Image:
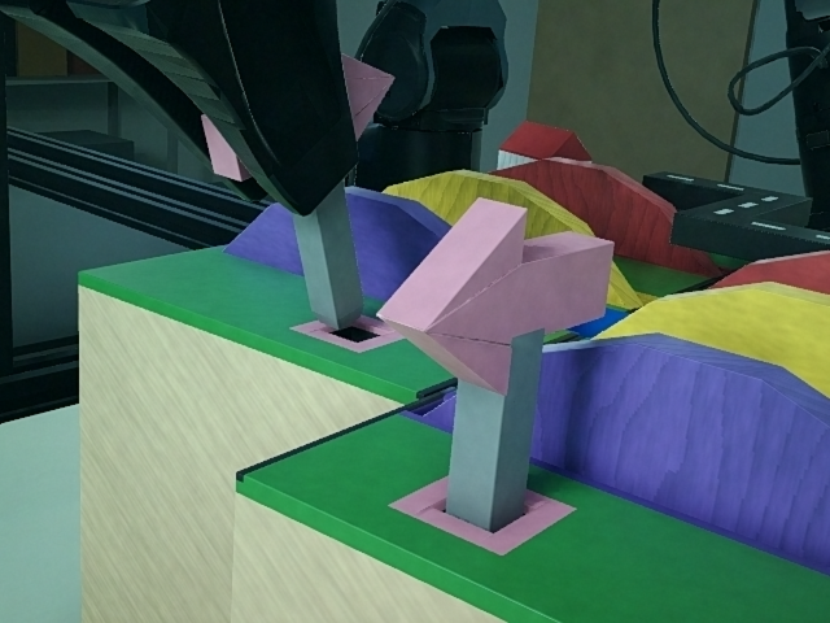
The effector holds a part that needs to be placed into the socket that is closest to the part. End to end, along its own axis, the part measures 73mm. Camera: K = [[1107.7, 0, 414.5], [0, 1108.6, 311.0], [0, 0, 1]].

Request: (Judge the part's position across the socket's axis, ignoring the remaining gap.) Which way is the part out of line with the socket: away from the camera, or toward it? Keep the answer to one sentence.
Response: It is out of line away from the camera.
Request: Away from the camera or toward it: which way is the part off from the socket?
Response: away
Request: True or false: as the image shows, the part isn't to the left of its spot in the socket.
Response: False
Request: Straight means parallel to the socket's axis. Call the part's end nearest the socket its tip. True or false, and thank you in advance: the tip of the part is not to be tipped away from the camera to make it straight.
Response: True
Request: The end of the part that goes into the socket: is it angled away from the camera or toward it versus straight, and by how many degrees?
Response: Away from the camera, 13.5°
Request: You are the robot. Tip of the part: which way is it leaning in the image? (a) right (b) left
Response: a
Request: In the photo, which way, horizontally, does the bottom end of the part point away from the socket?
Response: Right
